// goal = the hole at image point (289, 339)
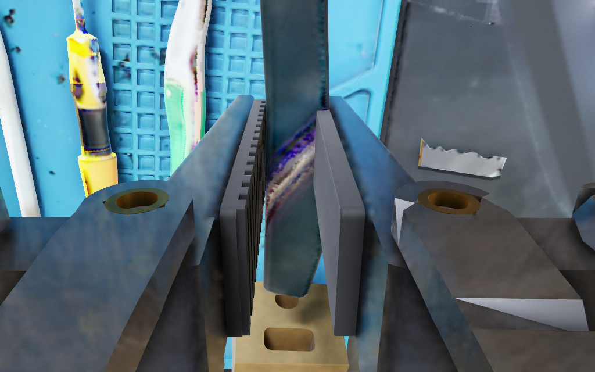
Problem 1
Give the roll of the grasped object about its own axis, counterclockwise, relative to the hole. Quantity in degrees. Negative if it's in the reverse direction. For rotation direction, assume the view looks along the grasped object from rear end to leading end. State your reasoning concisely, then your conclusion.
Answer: Across its leading end, its midline runs from [274, 289] to [307, 290]
Matched to the hole, that would run from [274, 291] to [307, 289]
So it's rolled about 5° clockwise
=> -5
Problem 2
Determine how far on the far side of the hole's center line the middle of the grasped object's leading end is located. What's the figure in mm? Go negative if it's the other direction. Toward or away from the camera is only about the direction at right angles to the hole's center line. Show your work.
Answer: Leading end at [291, 290], hole at [289, 339]
Gap along the axis ≈ 33.3 mm
Pushed straight in, it lands at [278, 351]
Its miss has a component of 14.1 px to the near side
Scale that way ≈ 2.35 px/mm
Offset = 14.1 / 2.35 = 6.0 mm
=> -6.0
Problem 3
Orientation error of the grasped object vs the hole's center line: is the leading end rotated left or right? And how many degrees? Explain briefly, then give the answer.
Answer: Leading end at [291, 290]
50 mm back along its center line: [290, 157]
If it were straight, that would be at [317, 159]
The difference has a component of 26.2 px left
At about 3.9 px/mm, that's 26.2 / 3.9 = 6.7 mm
Its rear end leans asin(6.7 / 50) = 8° that way, so its leading end points right
=> Right, 8°
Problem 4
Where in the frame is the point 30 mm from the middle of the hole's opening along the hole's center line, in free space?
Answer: [301, 285]
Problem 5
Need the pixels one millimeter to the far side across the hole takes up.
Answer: 2.3
